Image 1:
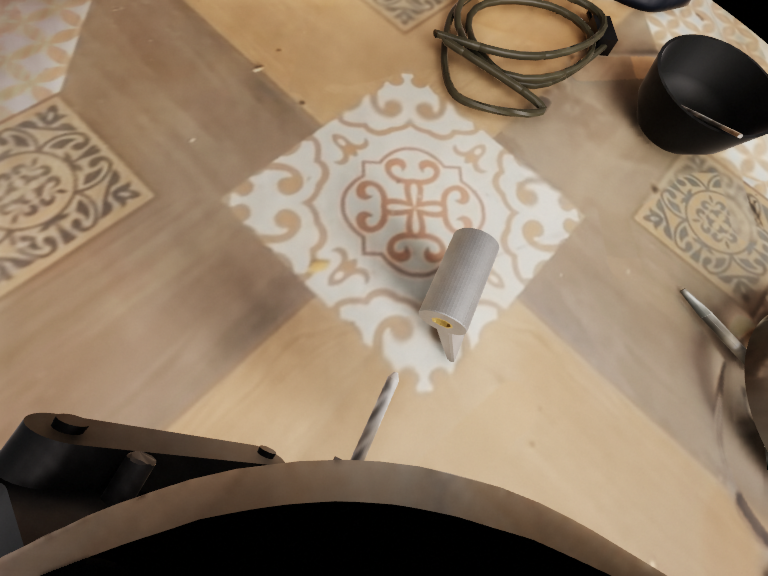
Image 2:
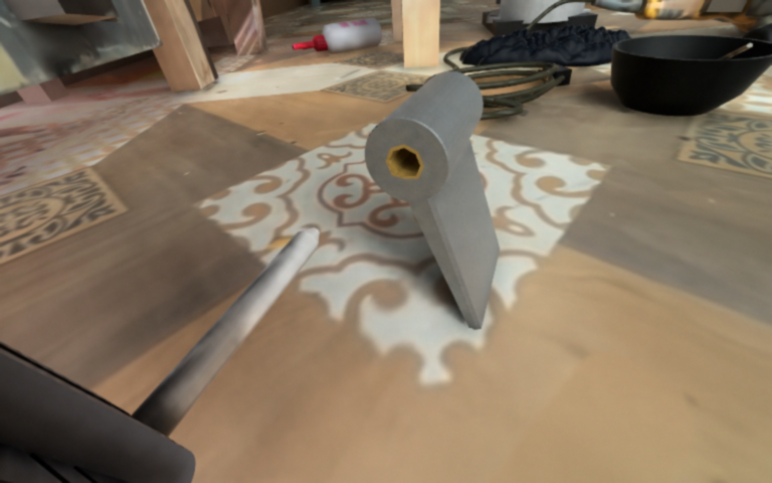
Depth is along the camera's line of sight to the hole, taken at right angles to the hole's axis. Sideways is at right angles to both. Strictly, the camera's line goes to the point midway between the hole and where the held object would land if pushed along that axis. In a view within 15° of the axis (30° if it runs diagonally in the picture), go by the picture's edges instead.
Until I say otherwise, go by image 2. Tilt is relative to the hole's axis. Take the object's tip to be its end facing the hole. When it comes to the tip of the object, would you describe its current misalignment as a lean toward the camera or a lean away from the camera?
Toward
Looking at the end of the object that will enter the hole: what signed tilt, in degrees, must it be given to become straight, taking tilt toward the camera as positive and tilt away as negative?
-1.9°
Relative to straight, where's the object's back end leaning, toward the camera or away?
It's leaning away from the camera.
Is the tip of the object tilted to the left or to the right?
The tip is tilted to the left.
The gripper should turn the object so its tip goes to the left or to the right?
So the tip goes to the right.
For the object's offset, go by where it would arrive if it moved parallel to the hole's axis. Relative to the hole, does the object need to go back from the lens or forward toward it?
Forward toward the lens, 8.5 mm.
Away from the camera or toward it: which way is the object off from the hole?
away
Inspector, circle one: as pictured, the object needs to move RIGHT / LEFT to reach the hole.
Right
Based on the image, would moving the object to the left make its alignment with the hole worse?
Yes
